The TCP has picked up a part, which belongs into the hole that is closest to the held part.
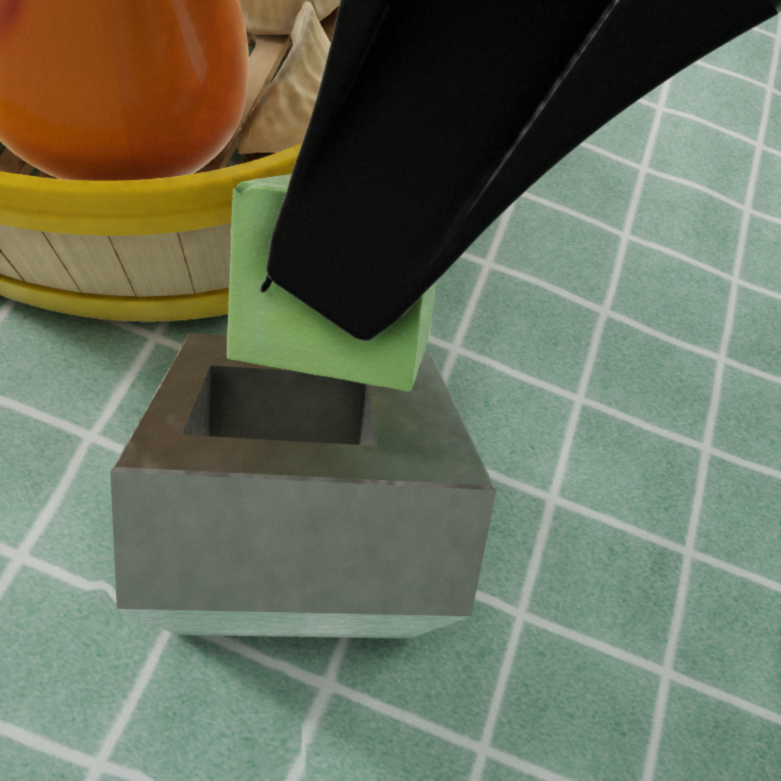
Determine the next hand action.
Turn the part 14 degrees counterclockwise, as seen from its tail end. Shift the part 9.9 mm left and 5.7 mm away from the camera. Then push it straight in.
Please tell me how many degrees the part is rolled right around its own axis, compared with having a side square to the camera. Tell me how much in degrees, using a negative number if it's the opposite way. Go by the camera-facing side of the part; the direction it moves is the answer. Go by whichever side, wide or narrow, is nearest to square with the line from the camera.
-11
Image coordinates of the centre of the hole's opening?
(286, 401)
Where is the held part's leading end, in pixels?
(337, 350)
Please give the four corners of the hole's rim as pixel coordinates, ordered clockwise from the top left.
(210, 364), (366, 375), (379, 446), (181, 434)
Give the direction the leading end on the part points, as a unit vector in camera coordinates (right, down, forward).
[-0.12, 0.93, 0.35]
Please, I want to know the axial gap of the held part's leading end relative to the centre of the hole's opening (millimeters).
14.5
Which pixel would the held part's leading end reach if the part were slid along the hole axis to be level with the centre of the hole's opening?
(332, 415)
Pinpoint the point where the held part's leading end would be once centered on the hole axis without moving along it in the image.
(290, 337)
